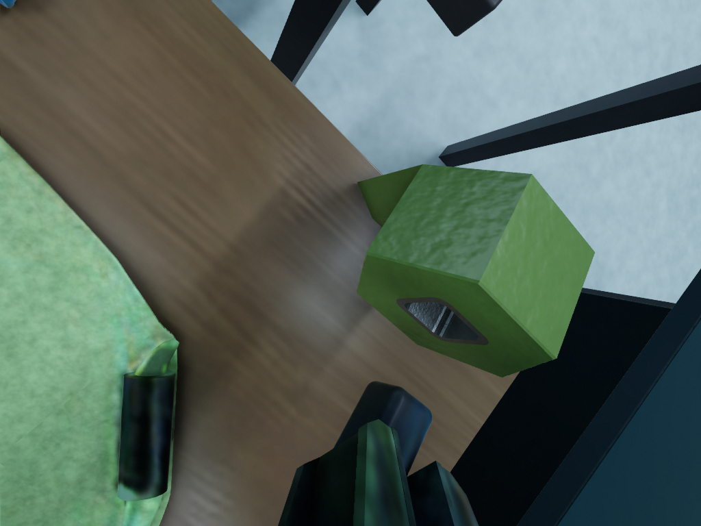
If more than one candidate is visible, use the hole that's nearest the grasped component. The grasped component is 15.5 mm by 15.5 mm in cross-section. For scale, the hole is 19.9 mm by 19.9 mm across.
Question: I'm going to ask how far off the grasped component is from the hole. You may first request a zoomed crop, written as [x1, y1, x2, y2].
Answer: [330, 260, 540, 470]
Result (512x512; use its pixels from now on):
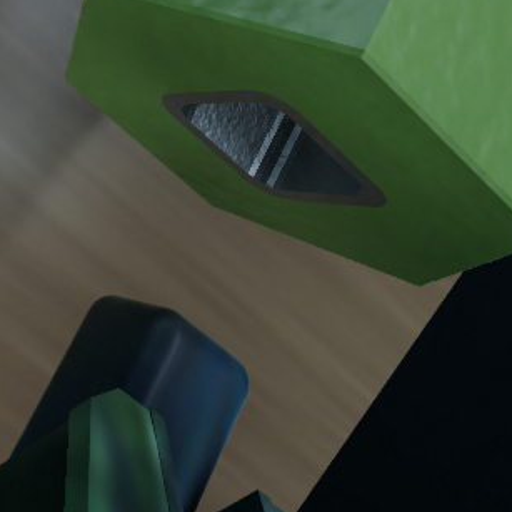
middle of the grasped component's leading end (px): (177, 327)
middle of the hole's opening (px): (268, 149)
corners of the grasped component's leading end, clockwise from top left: (96, 283), (174, 302), (264, 373), (180, 348)
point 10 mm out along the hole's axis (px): (235, 215)
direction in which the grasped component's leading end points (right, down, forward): [0.50, -0.77, 0.40]
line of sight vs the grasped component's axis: 79 deg
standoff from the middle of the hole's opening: 26.9 mm
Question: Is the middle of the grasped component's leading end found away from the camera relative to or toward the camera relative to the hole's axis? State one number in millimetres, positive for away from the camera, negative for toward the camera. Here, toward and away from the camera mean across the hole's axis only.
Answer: -7.2
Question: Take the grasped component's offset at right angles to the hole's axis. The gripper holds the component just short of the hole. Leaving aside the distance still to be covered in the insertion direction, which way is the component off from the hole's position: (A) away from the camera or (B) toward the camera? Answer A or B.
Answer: B
